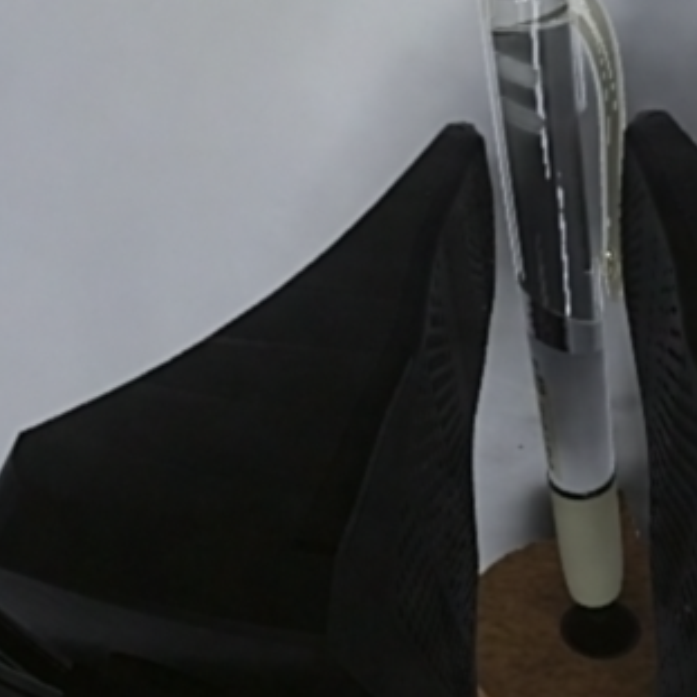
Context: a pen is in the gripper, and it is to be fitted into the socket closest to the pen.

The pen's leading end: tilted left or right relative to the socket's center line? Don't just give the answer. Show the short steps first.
Leading end at (599, 616)
50 mm back along its center line: (583, 487)
If it were straight, that would be at (631, 455)
The difference has a component of 40.2 px left
At about 5.66 px/mm, that's 40.2 / 5.66 = 7.1 mm
Its tail end leans asin(7.1 / 50) = 8° that way, so its leading end points right
Final answer: right

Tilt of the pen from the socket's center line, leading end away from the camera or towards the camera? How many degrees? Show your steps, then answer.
Leading end at (599, 616)
50 mm back along its center line: (583, 487)
If it were straight, that would be at (631, 455)
The difference has a component of 33.9 px towards the camera
At about 3.56 px/mm, that's 33.9 / 3.56 = 9.5 mm
Its tail end leans asin(9.5 / 50) = 11° that way, so its leading end points away from the camera
Final answer: away, 11°

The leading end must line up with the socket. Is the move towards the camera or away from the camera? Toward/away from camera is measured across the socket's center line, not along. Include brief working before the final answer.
Leading end at (599, 616), socket at (600, 628)
Gap along the axis ≈ 1.1 mm
Pushed straight in, it lands at (598, 619)
Its miss has a component of 8.8 px away from the camera
Scale that way ≈ 3.35 px/mm
Offset = 8.8 / 3.35 = 2.6 mm
Final answer: towards

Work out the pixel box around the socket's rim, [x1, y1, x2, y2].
[565, 603, 635, 655]

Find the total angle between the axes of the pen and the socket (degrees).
14°
